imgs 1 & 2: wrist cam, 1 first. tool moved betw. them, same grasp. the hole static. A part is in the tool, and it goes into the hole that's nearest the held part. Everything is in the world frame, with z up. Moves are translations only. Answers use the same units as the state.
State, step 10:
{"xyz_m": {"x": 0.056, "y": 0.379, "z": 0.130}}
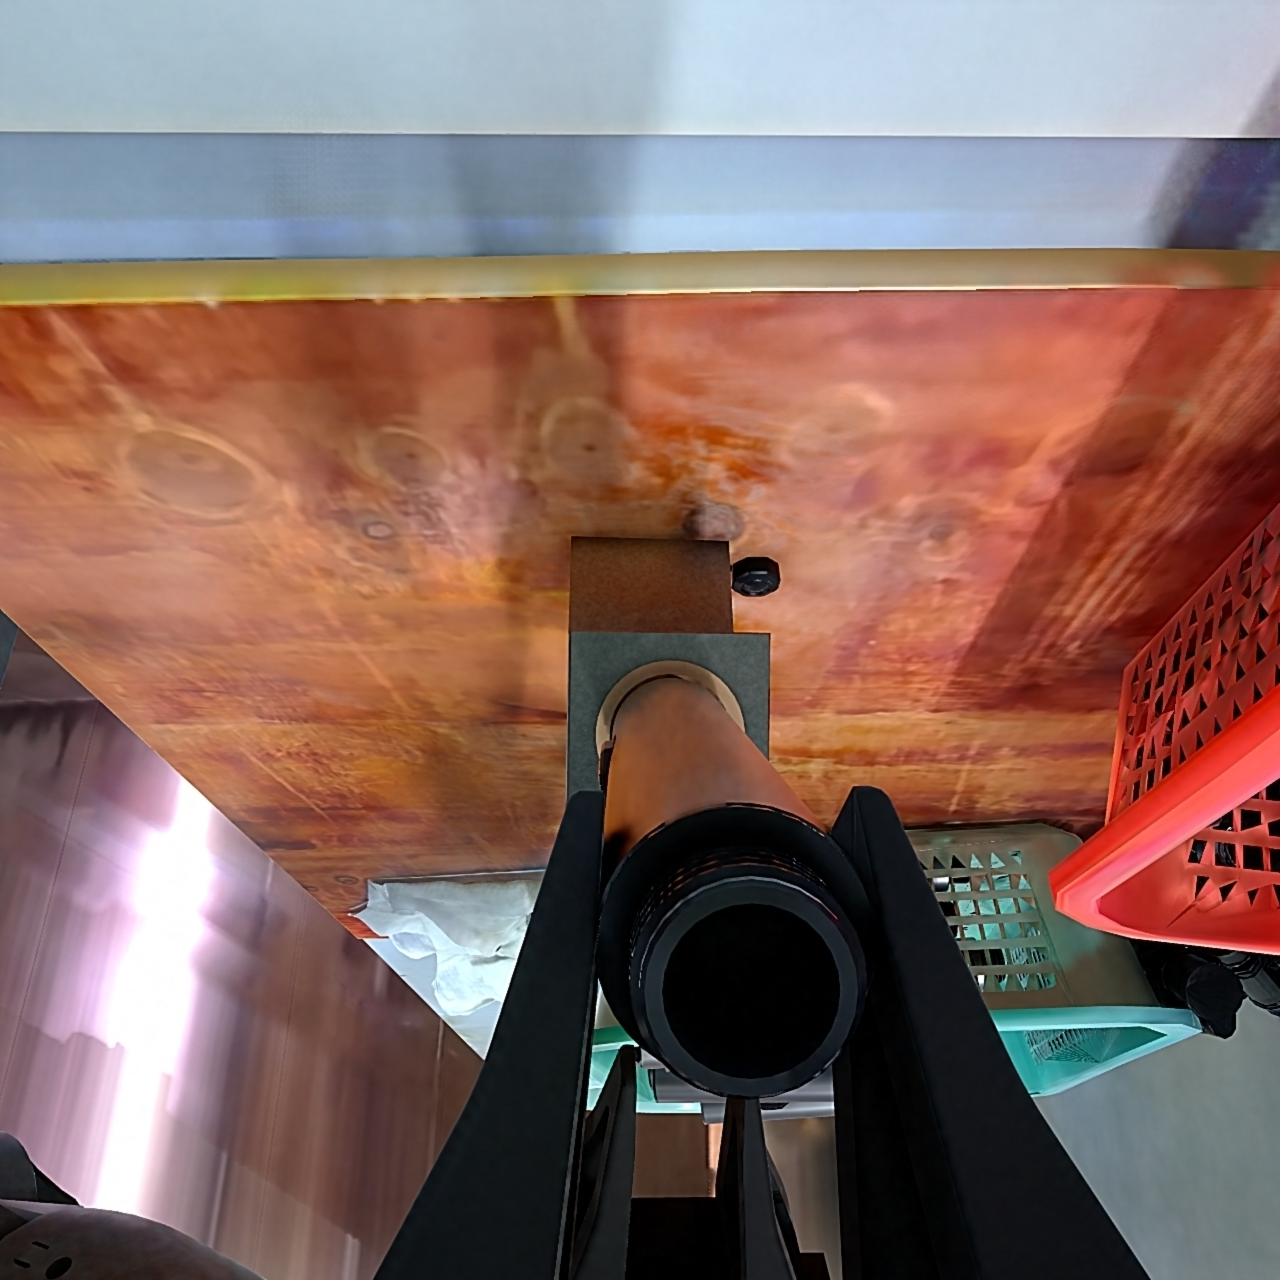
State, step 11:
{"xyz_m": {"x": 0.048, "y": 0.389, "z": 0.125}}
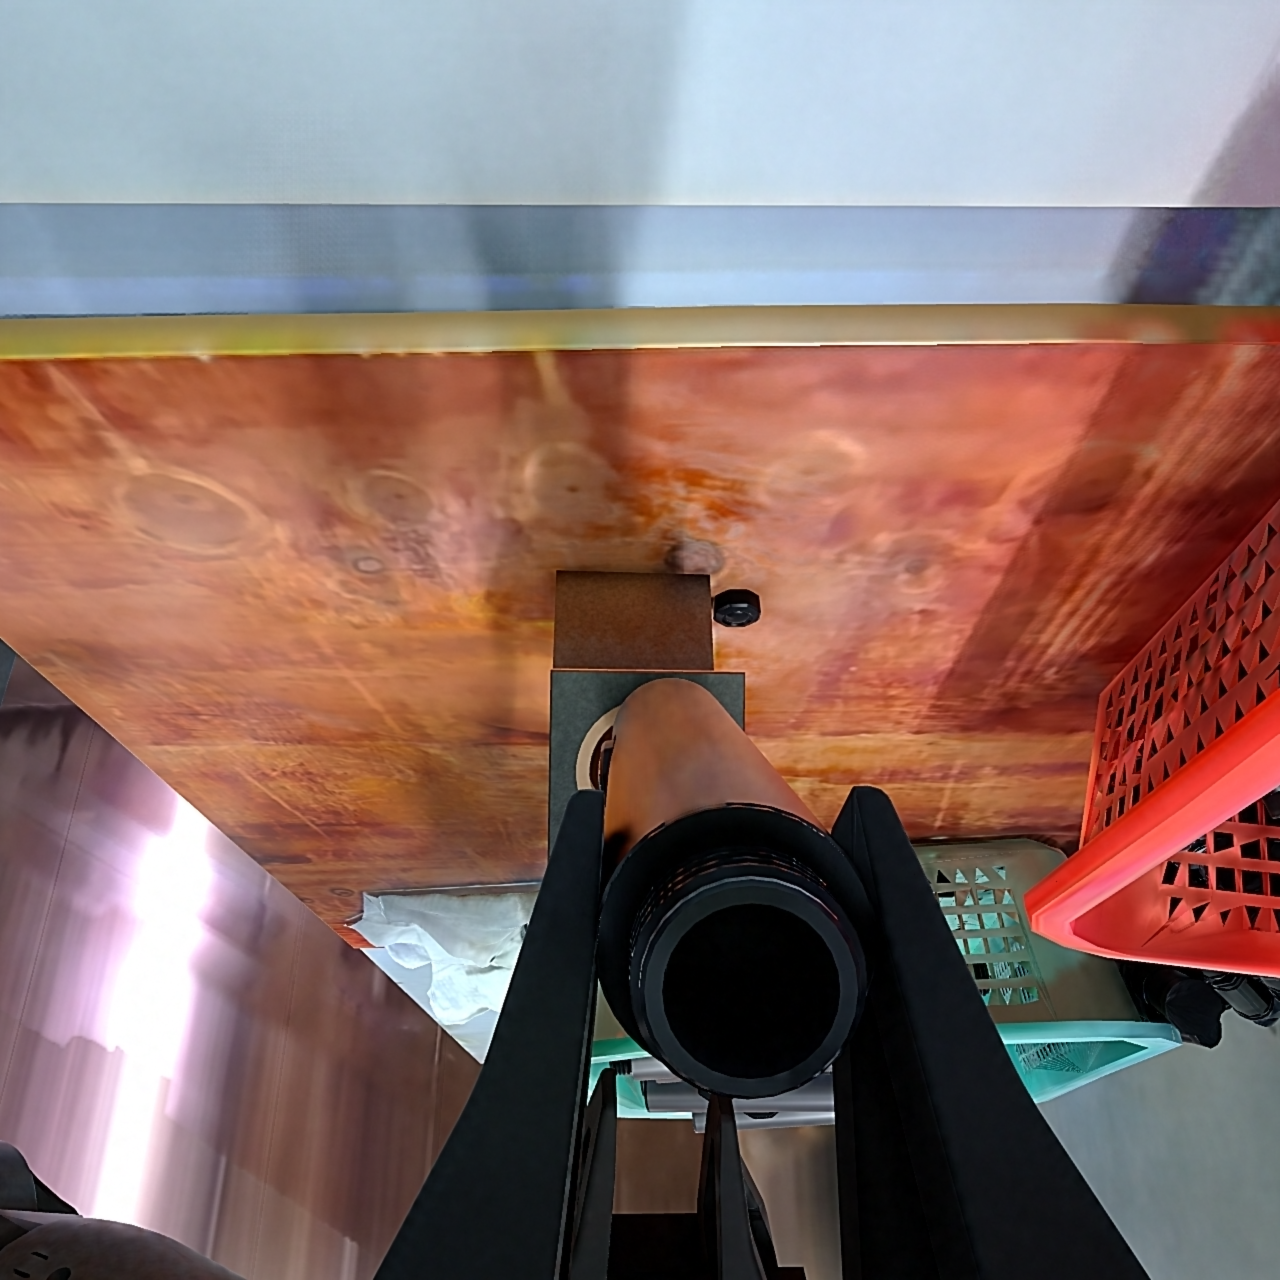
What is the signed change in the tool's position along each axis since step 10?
{"x": -0.008, "y": 0.010, "z": -0.005}
